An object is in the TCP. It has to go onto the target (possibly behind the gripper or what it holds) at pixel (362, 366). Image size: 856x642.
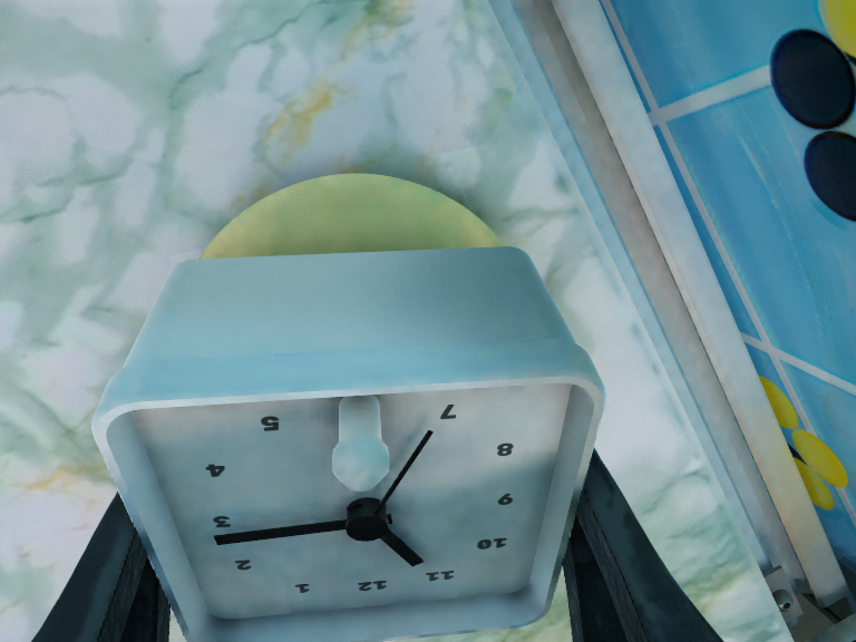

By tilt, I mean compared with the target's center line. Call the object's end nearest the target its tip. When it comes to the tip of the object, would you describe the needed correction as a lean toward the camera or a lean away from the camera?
Away
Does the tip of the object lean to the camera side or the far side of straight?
It leans to the camera side, by 25°.
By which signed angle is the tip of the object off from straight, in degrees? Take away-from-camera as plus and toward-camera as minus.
-25°
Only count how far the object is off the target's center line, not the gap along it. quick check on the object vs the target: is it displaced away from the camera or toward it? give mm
toward the camera, 1 mm
